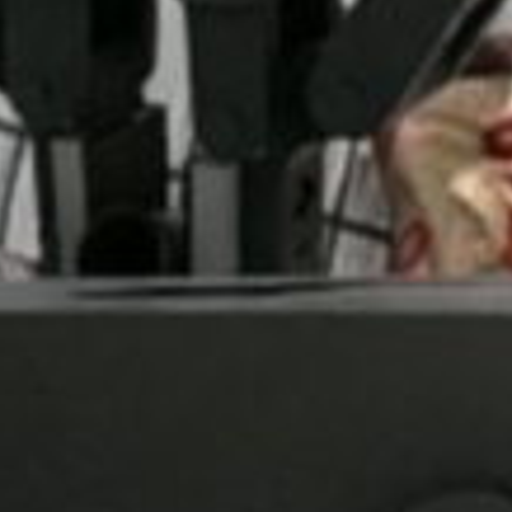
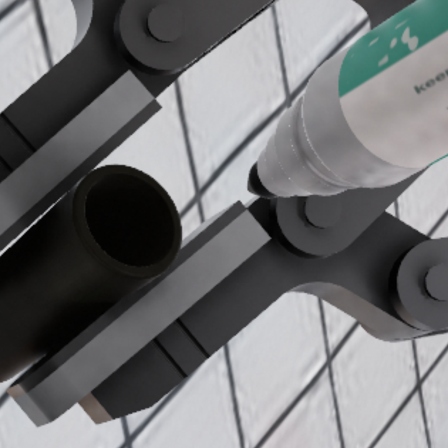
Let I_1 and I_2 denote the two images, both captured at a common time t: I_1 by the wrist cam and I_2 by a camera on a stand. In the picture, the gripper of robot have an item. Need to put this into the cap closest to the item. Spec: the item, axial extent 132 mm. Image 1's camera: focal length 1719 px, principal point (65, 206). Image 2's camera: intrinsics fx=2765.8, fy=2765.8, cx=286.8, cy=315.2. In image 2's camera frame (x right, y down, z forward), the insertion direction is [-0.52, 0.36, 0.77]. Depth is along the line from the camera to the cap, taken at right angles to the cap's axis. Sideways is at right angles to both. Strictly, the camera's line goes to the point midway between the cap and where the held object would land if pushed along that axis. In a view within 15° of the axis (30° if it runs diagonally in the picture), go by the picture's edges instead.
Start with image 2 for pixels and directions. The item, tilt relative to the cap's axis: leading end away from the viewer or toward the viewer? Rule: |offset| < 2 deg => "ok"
away
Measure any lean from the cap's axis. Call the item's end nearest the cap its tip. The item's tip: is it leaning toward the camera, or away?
away
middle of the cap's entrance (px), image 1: (120, 257)
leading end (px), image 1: (49, 275)
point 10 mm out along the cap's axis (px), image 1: (84, 250)
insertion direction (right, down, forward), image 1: [0.52, 0.12, 0.84]
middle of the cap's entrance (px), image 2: (130, 219)
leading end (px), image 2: (251, 188)
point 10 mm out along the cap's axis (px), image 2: (168, 188)
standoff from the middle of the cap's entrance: 27.1 mm
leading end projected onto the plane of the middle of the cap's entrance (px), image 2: (143, 272)
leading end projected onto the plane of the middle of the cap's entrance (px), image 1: (151, 292)
